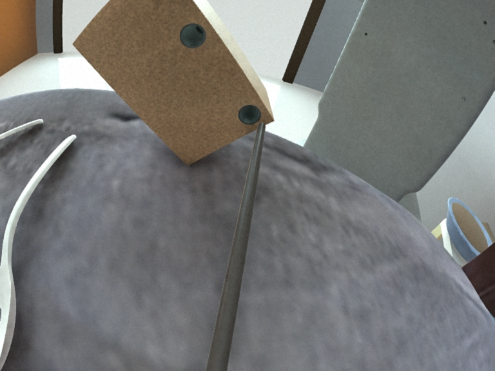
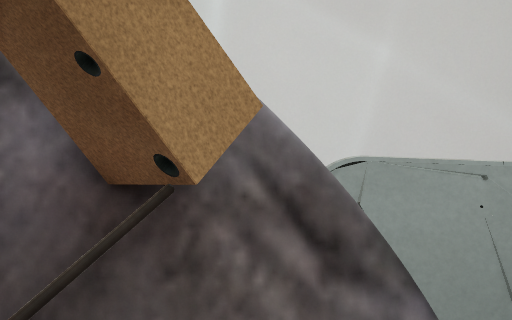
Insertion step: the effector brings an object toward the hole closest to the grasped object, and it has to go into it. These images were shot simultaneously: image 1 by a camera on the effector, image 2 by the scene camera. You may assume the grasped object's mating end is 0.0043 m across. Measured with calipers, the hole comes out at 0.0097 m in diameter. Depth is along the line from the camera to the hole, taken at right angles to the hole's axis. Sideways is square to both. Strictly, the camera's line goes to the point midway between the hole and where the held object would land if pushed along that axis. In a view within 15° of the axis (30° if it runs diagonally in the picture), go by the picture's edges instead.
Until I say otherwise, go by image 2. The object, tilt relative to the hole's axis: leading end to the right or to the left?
Right
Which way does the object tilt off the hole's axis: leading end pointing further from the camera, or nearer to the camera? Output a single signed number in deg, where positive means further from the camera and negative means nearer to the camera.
-5.5
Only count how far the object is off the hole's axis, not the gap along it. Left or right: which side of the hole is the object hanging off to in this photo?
right
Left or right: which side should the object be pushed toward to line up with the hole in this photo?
left
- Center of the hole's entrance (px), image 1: [249, 115]
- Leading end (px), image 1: [261, 125]
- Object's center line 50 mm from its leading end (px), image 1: [247, 203]
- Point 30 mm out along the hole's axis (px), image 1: [252, 151]
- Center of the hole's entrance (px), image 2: [166, 165]
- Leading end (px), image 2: [171, 187]
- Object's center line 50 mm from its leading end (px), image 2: [67, 277]
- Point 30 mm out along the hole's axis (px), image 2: [115, 224]
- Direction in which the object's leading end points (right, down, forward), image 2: [0.69, -0.61, 0.39]
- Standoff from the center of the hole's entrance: 5 mm
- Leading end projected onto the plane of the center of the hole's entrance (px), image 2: [180, 176]
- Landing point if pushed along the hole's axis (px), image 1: [260, 120]
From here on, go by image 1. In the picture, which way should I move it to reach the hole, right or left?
left
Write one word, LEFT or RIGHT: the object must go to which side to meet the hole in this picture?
LEFT
